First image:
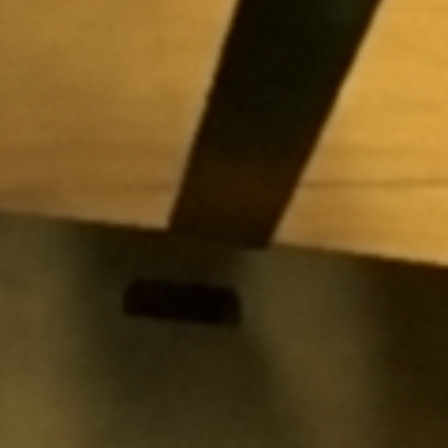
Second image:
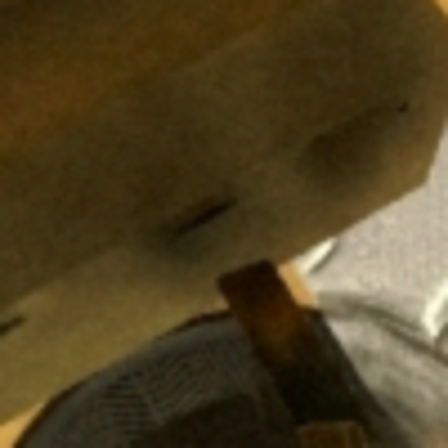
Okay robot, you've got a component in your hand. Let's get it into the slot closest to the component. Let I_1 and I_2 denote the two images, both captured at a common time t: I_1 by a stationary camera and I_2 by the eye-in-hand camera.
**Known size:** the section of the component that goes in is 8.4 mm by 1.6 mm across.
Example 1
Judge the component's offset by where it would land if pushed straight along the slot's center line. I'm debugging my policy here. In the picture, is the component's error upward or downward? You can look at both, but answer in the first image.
Upward
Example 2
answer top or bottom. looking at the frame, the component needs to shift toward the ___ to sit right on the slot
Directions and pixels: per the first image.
bottom
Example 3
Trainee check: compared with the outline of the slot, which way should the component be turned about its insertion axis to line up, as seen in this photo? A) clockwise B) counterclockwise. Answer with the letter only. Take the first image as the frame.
B
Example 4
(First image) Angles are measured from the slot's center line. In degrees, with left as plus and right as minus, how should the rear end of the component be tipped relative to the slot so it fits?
-4°
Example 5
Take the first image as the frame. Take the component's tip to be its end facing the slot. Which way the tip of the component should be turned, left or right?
It should be turned to the left.
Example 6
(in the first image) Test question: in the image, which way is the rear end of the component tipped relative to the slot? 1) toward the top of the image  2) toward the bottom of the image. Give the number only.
1
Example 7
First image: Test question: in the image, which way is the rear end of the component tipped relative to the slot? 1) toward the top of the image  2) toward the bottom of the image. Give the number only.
1
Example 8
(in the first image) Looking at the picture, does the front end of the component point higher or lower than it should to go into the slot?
lower
